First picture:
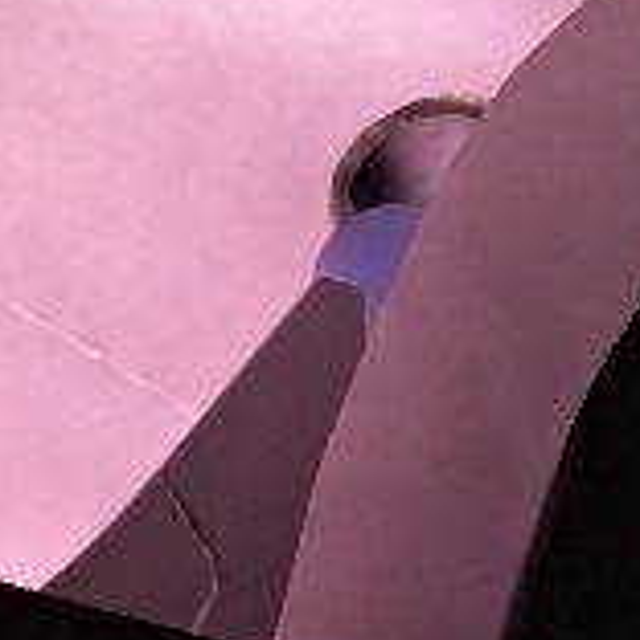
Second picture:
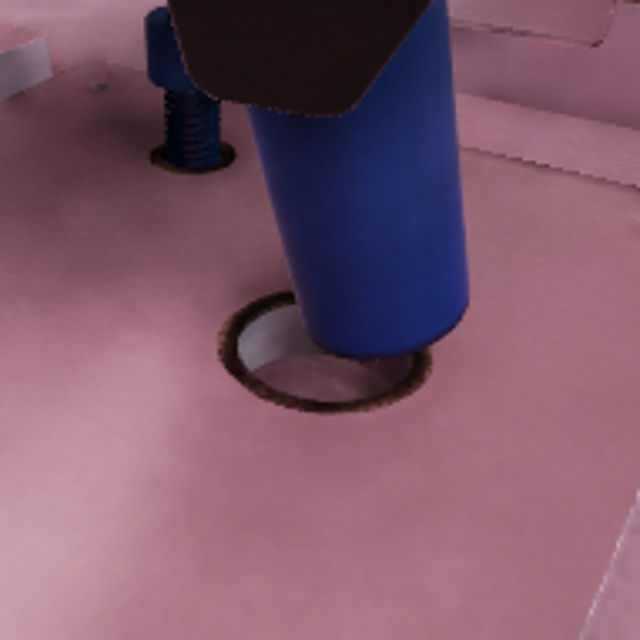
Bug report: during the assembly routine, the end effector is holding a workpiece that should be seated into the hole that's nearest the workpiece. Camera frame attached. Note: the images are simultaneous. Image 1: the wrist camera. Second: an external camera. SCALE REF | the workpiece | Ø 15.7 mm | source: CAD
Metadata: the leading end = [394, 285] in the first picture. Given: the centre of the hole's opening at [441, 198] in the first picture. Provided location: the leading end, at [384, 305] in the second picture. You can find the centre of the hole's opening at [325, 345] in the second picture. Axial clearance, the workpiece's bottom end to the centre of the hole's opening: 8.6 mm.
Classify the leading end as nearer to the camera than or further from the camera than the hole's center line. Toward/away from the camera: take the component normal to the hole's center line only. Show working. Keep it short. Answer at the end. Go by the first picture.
The first picture: leading end at [394, 285], hole at [441, 198]
The second picture: leading end at [384, 305], hole at [325, 345]
Let g be the gap along the axis, d the offset away from the first picture's camera, and s the offset to the right in the first picture
s ≈ -6.5 mm
In the first picture it looks 6.2 mm out along the axis: 0.55 g + 0.84 d + 0.03 s = 6.2
In the second picture it looks 4.3 mm out along the axis: 0.81 g + 0.3 d + 0.5 s = 4.3
Solving: g = 8.6 mm, d = 2.0 mm
So: further

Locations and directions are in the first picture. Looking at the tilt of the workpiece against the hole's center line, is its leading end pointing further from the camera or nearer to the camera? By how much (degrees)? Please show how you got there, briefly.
Leading end at [394, 285]
10 mm back along its center line: [403, 321]
If it were straight, that would be at [410, 351]
The difference has a component of 27.5 px nearer to the camera
At about 9.42 px/mm, that's 27.5 / 9.42 = 2.9 mm
Its back end leans asin(2.9 / 10) = 17° that way, so its leading end points further from the camera
So: 17 degrees further

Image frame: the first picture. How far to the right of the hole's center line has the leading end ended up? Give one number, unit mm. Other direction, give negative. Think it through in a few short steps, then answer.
Leading end at [394, 285], hole at [441, 198]
Gap along the axis ≈ 8.6 mm
Pushed straight in, it lands at [382, 234]
Its miss has a component of 66.5 px to the left
Scale that way ≈ 10.24 px/mm
Offset = 66.5 / 10.24 = 6.5 mm
So: -6.5
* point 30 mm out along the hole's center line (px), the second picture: [358, 53]
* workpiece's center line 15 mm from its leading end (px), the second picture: [360, 170]
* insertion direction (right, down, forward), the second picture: [0.02, 0.75, 0.67]
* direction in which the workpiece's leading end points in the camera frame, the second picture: [0.29, 0.65, 0.70]
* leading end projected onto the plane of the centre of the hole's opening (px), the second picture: [372, 376]
